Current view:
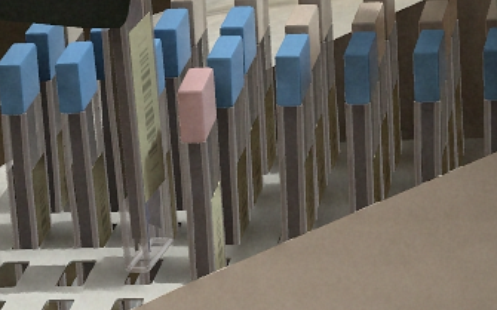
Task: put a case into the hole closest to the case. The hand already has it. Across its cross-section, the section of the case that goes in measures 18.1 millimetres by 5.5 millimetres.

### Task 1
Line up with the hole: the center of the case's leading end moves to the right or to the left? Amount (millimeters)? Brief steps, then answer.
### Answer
Lower end at [150, 257], hole at [143, 272]
Gap along the axis ≈ 3.6 mm
Pushed straight in, it lands at [151, 274]
Its miss has a component of 7.6 px to the right
Scale that way ≈ 4.91 px/mm
Offset = 7.6 / 4.91 = 1.5 mm
Final answer: left, 1.5 mm
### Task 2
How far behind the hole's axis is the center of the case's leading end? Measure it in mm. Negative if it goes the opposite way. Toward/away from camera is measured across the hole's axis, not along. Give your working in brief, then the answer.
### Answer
Lower end at [150, 257], hole at [143, 272]
Gap along the axis ≈ 3.6 mm
Pushed straight in, it lands at [151, 274]
Its miss has a component of 2.6 px toward the viewer
Scale that way ≈ 1.46 px/mm
Offset = 2.6 / 1.46 = 1.8 mm
Final answer: -1.8
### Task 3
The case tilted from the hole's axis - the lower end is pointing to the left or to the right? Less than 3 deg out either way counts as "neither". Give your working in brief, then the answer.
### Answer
Lower end at [150, 257]
30 mm back along its center line: [136, 117]
If it were straight, that would be at [140, 115]
The difference has a component of 3.4 px to the left
At about 4.98 px/mm, that's 3.4 / 4.98 = 0.7 mm
Its back end leans asin(0.7 / 30) = 1° that way, so its lower end points to the right
Final answer: neither
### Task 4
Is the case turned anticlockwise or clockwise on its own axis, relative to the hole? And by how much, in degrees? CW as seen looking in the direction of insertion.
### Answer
clockwise, 8 deg
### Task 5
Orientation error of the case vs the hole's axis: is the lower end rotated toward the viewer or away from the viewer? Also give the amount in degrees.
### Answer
away, 3 deg
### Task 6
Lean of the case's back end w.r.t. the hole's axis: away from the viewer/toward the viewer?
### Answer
toward
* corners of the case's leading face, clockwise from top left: [150, 241], [175, 241], [150, 273], [124, 273]
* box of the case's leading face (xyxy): [124, 241, 175, 273]
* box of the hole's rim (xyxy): [124, 258, 163, 285]
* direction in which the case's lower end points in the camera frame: [0.10, 0.94, 0.34]
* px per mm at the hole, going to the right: 4.9
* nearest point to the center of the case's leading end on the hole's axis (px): [142, 255]
